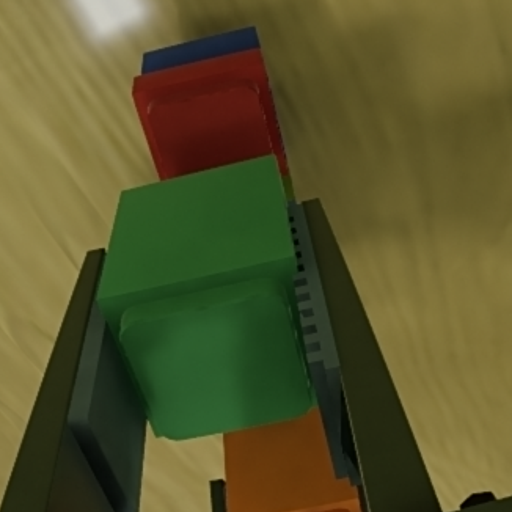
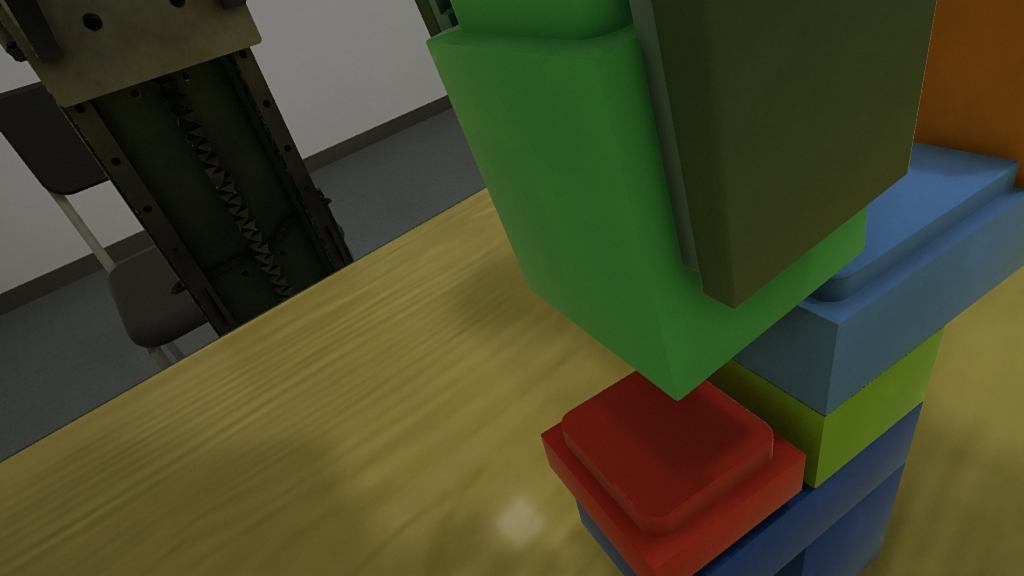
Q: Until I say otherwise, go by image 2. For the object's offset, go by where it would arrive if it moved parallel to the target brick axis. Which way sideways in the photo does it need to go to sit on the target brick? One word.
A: left
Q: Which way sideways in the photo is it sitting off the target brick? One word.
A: right
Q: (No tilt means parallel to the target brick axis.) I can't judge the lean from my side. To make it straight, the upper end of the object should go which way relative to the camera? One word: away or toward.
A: away
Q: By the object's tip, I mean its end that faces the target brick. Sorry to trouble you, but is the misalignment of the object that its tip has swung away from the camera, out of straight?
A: Yes
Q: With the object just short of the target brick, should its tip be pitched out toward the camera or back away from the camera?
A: Out toward the camera
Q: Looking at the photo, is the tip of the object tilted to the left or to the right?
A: To the right.
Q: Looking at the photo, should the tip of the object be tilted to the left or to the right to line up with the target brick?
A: To the left.
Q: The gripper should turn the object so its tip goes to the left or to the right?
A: So the tip goes to the left.
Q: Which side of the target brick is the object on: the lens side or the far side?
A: the far side
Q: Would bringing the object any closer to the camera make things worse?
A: No
